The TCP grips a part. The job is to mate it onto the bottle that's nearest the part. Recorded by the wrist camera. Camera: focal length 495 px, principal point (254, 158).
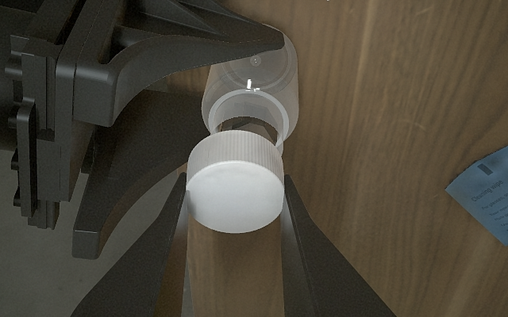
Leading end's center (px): (235, 167)
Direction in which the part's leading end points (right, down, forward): [-0.02, -0.64, 0.77]
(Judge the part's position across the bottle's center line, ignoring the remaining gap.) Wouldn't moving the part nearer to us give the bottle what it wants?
No
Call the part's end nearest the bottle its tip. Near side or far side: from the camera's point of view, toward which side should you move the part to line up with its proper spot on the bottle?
Far side
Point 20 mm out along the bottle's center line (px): (243, 174)
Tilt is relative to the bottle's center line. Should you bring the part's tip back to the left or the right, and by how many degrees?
The right, 4°
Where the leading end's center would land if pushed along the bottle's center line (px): (239, 133)
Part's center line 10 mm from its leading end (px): (235, 185)
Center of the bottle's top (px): (246, 143)
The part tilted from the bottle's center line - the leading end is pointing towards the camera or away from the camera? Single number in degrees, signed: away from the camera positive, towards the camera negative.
0
